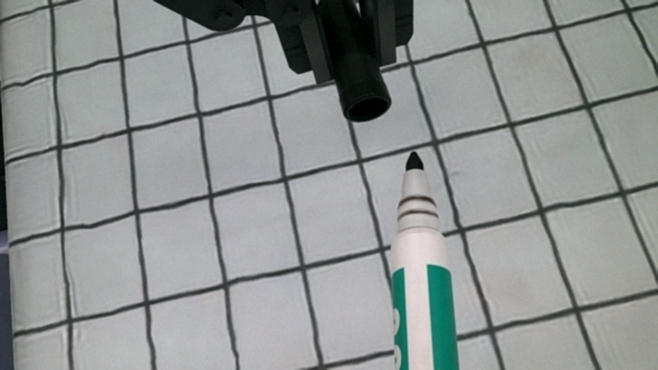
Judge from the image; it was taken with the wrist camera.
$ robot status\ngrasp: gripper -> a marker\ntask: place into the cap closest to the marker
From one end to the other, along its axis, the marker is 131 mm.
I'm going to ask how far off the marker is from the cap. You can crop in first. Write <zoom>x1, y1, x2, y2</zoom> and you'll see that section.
<zoom>280, 30, 550, 300</zoom>
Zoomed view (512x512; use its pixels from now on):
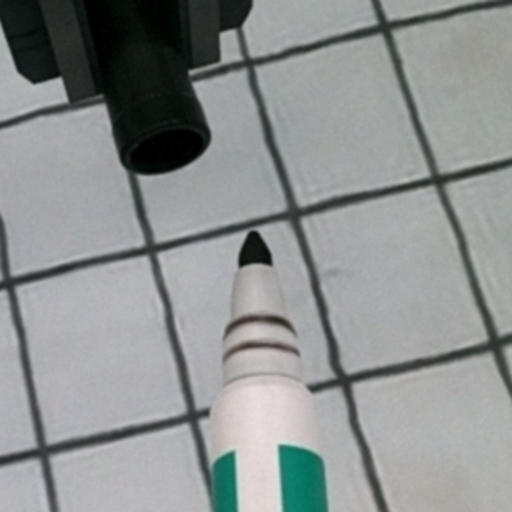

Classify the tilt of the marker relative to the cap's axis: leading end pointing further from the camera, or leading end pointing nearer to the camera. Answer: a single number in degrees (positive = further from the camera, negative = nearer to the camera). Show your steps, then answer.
If it were straight, the marker would be seen about 64° from end-on
It's seen about 56° from end-on
Its back end leans 64 - 56 = 8° nearer to the camera, so its leading end points further from the camera
Answer: 8

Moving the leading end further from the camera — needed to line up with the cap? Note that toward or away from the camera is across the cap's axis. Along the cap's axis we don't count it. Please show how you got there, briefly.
Leading end at (253, 232), cap at (166, 150)
Gap along the axis ≈ 21.3 mm
Pushed straight in, it lands at (216, 122)
Its miss has a component of 10.8 px nearer to the camera
Scale that way ≈ 3.01 px/mm
Offset = 10.8 / 3.01 = 3.6 mm
Answer: Yes

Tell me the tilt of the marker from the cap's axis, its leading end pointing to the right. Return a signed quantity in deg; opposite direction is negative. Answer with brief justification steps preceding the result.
Leading end at (253, 232)
30 mm back along its center line: (263, 400)
If it were straight, that would be at (311, 403)
The difference has a component of 44.3 px to the left
At about 6.76 px/mm, that's 44.3 / 6.76 = 6.6 mm
Its back end leans asin(6.6 / 30) = 13° that way, so its leading end points to the right
Answer: 13
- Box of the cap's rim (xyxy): [129, 128, 203, 171]
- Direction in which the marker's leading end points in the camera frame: [0.01, -0.85, 0.52]
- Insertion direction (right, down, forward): [-0.24, -0.87, 0.42]
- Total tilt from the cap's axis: 15°
